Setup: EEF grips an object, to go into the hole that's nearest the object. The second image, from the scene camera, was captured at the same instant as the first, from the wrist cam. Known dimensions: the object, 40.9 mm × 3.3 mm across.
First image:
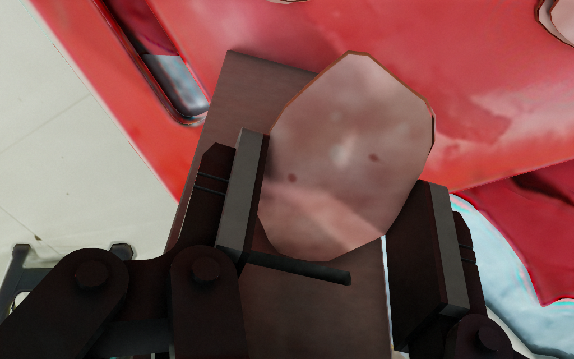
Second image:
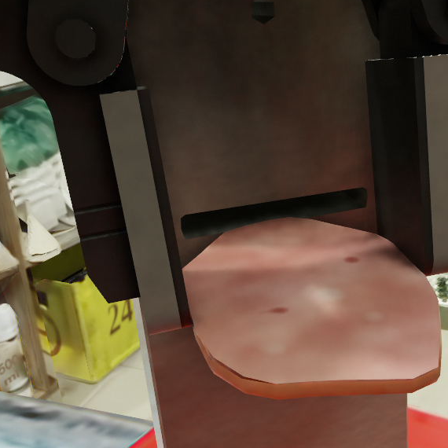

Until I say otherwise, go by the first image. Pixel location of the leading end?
(302, 258)
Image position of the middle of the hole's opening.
(278, 263)
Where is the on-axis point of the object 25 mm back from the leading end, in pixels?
(328, 193)
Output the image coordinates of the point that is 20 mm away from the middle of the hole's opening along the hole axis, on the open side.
(297, 213)
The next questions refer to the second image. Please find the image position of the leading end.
(254, 227)
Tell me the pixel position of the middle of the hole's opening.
(278, 211)
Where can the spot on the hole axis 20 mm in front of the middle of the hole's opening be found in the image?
(309, 241)
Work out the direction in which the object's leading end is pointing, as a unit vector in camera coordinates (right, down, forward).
[-0.36, -0.32, 0.88]
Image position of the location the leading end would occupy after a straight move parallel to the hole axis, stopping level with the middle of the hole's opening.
(252, 224)
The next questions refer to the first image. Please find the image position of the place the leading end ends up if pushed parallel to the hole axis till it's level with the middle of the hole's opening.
(300, 262)
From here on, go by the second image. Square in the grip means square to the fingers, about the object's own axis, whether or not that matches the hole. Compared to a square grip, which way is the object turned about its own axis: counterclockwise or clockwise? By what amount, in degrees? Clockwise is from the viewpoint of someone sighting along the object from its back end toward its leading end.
2° counterclockwise
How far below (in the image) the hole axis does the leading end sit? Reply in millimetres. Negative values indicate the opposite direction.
+2.3
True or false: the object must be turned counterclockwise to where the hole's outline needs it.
False
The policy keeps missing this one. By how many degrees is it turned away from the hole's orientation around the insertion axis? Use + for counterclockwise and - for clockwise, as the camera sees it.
3°
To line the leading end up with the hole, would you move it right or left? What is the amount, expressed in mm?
6.1 mm right
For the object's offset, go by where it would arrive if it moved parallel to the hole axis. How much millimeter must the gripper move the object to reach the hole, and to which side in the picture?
6.1 mm to the right
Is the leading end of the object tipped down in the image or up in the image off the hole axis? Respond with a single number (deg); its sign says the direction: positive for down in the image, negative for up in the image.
-1
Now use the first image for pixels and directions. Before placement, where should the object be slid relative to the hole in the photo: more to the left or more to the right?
It should be slid more to the left.
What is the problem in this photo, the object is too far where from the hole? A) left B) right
B
